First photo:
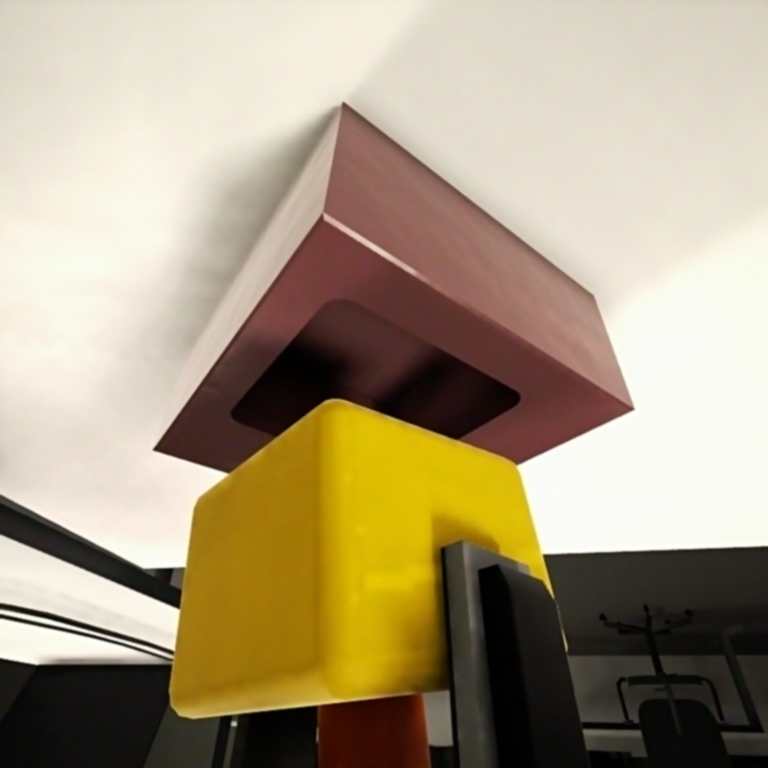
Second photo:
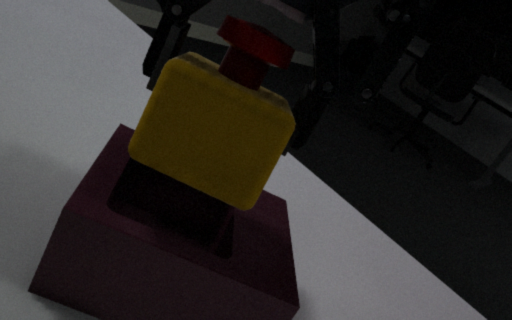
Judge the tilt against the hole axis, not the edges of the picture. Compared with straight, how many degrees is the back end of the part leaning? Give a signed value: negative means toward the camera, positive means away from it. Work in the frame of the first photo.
+4°

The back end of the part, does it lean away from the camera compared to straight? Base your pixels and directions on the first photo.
Yes

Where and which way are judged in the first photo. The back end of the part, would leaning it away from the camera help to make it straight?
No

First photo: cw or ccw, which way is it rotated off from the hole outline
cw

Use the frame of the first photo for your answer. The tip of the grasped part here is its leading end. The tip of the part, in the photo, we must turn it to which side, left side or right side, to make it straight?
right

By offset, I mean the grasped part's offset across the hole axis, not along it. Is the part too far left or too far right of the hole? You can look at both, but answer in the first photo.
left

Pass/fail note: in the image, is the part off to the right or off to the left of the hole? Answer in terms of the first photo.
Off to the left

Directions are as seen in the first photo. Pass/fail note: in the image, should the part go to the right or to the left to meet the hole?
To the right

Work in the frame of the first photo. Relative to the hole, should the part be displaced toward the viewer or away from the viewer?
Away from the viewer

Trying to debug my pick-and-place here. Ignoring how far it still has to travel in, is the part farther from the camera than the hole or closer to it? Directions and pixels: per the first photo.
Closer

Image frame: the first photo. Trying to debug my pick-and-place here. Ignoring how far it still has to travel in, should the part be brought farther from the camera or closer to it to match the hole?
Farther
